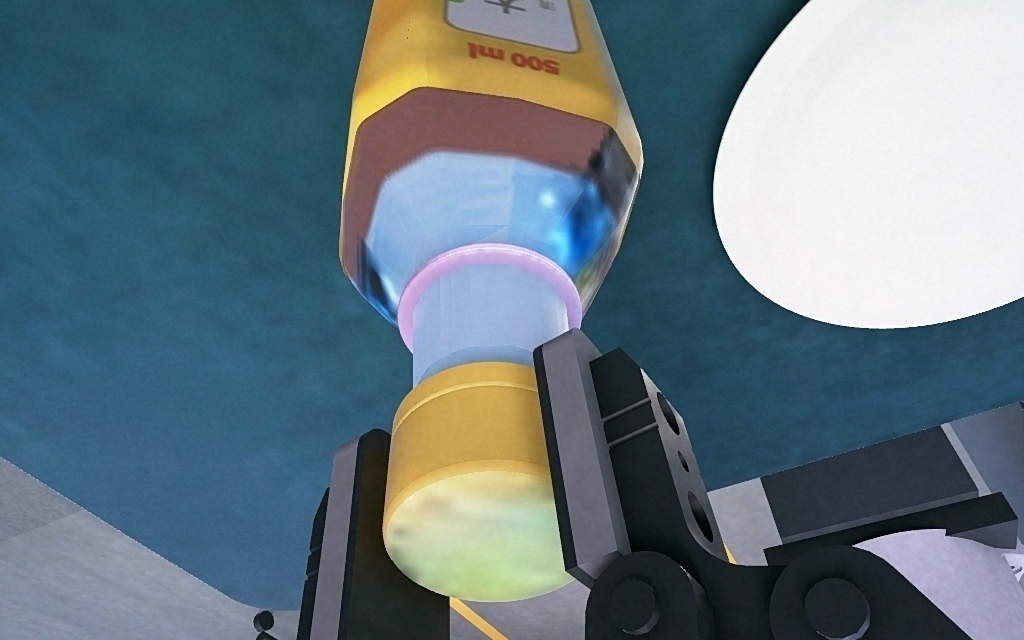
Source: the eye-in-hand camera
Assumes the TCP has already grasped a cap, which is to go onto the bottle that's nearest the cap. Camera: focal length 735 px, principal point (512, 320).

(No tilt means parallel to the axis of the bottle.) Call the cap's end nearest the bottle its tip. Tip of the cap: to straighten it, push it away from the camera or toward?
Toward
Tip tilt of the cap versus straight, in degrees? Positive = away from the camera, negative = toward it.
+5°
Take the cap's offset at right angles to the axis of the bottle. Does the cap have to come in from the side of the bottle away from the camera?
Yes
